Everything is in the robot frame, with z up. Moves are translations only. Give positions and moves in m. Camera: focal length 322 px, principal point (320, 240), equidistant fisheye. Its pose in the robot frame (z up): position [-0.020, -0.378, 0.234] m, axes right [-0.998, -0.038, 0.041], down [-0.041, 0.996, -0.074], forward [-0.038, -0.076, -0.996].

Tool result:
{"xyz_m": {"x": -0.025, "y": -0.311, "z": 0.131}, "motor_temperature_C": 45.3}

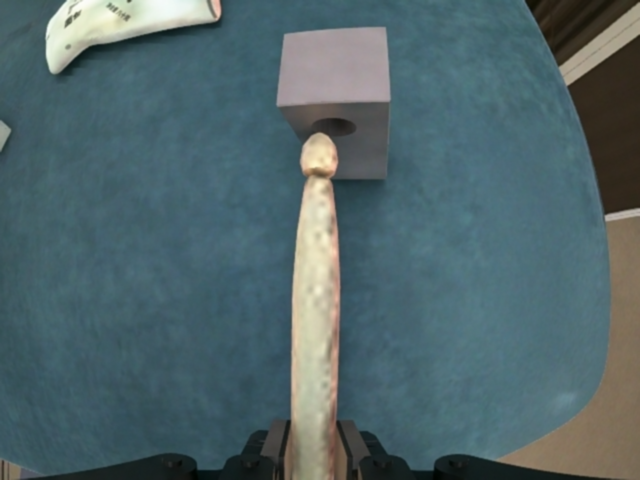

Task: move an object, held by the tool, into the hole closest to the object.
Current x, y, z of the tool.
{"x": -0.025, "y": -0.311, "z": 0.131}

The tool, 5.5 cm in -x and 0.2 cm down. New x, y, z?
{"x": -0.080, "y": -0.311, "z": 0.129}

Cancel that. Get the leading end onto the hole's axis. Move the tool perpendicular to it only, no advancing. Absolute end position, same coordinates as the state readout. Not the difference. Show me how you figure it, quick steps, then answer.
Now at {"x": -0.025, "y": -0.311, "z": 0.131}
Move by {"x": -0.005, "y": 0.000, "z": 0.003}
x: -0.025 - 0.005 = -0.030
y: -0.311 + 0.000 = -0.311
z: 0.131 + 0.003 = 0.134
So: {"x": -0.030, "y": -0.311, "z": 0.134}
